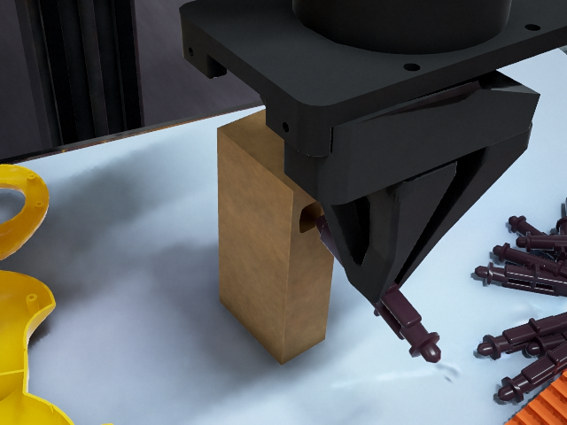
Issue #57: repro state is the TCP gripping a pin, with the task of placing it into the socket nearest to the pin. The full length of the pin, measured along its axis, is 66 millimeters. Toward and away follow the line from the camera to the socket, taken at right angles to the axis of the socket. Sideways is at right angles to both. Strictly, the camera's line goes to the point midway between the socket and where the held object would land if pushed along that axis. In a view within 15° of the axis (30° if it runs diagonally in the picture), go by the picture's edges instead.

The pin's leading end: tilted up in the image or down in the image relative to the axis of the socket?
Up

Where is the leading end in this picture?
(321, 219)

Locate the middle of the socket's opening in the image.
(310, 216)

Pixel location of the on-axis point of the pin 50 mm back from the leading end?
(406, 323)

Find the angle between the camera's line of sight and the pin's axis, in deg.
62°

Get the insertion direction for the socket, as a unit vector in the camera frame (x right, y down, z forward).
[-0.62, -0.53, 0.58]

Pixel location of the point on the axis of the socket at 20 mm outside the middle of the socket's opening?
(347, 247)

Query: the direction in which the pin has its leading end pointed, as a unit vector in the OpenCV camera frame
[-0.54, -0.67, 0.51]

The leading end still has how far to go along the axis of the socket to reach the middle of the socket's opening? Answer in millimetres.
5 mm

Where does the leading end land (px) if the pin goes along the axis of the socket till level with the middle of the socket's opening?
(312, 212)

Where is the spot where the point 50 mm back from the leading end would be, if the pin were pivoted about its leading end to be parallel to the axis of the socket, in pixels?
(421, 302)
